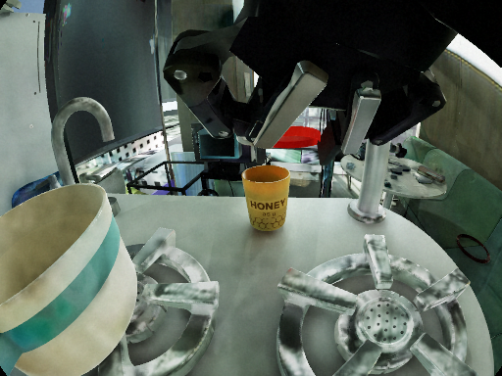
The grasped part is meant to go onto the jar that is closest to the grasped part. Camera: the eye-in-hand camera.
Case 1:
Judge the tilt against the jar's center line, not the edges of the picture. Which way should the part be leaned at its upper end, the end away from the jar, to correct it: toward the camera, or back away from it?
Toward the camera
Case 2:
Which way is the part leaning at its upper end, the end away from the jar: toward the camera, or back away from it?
Back away from it
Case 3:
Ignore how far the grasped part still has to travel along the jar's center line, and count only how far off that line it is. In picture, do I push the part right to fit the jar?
No
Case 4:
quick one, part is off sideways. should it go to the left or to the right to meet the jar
to the left
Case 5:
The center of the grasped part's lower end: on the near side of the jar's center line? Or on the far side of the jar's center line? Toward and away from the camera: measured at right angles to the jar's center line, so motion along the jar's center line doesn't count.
Near side
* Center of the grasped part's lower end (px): (291, 142)
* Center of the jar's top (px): (265, 172)
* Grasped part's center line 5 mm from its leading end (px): (291, 137)
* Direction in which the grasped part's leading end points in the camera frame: [0.02, 1.00, 0.00]
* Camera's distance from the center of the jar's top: 19.5 cm
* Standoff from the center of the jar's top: 30.0 mm
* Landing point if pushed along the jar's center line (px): (290, 176)
